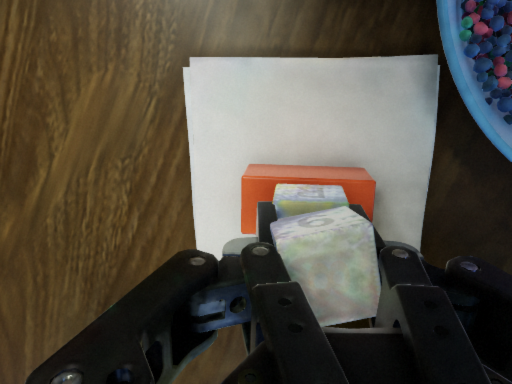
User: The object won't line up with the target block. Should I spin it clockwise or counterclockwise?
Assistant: Spin it 10° clockwise.
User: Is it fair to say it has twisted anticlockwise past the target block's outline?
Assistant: Yes
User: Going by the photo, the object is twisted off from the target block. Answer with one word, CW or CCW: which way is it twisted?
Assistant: CCW
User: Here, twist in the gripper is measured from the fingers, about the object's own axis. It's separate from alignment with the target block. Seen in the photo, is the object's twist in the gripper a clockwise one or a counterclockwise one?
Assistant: It's a counterclockwise twist.
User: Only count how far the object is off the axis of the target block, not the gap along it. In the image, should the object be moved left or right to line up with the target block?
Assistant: Left
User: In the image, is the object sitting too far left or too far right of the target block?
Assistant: Right
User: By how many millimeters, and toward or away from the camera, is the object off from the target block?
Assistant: 1.8 mm away from the camera.
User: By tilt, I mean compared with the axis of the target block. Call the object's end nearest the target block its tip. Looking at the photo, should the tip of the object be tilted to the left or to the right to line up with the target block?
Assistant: To the right.
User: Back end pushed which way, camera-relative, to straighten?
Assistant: Away from the camera.
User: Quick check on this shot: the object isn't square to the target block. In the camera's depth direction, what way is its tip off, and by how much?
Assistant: Away from the camera, 5°
